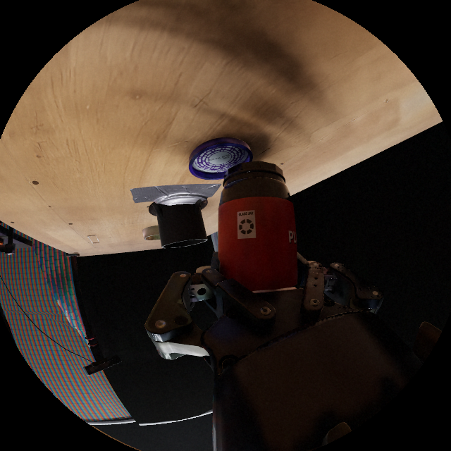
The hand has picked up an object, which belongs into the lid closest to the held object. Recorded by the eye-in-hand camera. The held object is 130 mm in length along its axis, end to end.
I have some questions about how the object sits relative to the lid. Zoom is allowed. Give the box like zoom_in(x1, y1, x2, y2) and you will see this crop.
zoom_in(100, 40, 360, 300)
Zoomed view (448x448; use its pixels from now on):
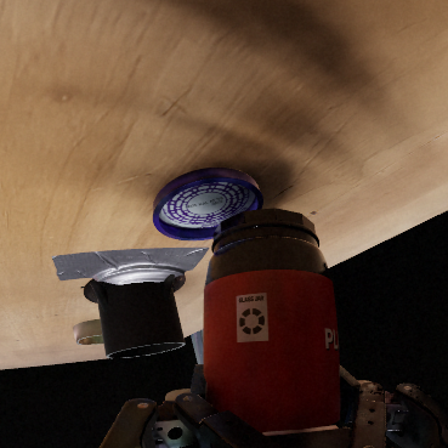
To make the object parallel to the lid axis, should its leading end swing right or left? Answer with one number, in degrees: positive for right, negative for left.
-11
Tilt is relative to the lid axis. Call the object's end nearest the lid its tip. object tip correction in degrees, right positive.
-11
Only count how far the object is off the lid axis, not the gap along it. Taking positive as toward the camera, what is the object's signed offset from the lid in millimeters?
-7.0 mm
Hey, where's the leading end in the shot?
(264, 233)
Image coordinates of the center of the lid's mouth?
(208, 213)
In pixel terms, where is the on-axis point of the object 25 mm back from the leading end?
(267, 273)
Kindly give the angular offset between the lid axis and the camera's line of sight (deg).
59 degrees
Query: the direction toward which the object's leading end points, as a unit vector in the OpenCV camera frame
[-0.01, -0.99, 0.17]
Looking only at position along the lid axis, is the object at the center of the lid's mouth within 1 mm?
No
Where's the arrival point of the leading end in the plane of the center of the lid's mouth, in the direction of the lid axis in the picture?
(256, 207)
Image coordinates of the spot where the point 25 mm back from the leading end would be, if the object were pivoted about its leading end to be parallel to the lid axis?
(275, 272)
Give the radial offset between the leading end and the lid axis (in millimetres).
29.5 mm
